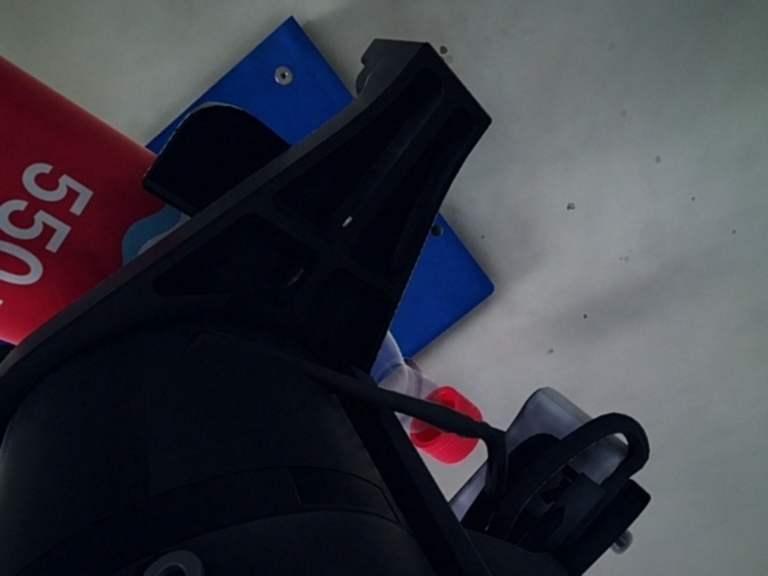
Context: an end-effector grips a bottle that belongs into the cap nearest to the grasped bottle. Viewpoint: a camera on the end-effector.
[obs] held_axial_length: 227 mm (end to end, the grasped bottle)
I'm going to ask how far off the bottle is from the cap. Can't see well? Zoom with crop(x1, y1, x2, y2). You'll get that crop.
crop(370, 370, 500, 500)
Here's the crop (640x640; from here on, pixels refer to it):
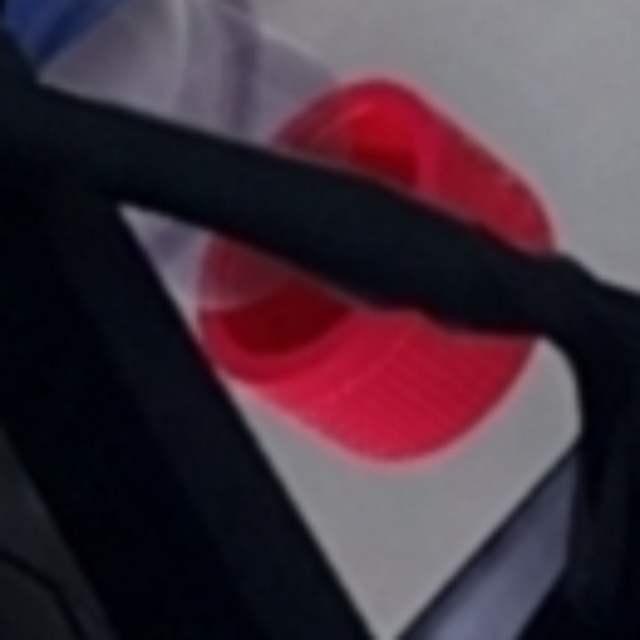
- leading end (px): (243, 171)
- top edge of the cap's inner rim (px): (392, 110)
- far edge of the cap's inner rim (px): (253, 183)
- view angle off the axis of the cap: 57°
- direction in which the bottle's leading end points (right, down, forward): [0.69, 0.46, 0.56]

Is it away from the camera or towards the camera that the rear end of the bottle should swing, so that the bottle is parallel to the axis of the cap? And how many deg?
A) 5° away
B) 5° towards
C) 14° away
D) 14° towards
C

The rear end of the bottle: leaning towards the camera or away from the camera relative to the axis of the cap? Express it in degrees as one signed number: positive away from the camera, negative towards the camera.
-14

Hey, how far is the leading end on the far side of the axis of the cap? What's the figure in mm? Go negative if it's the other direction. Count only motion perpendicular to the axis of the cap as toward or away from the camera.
-1.7

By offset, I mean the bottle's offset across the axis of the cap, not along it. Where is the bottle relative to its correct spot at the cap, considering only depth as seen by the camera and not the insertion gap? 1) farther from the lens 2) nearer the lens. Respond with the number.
2

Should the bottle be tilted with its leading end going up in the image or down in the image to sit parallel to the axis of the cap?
down

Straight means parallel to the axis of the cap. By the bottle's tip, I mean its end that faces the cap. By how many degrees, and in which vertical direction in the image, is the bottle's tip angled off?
7° up
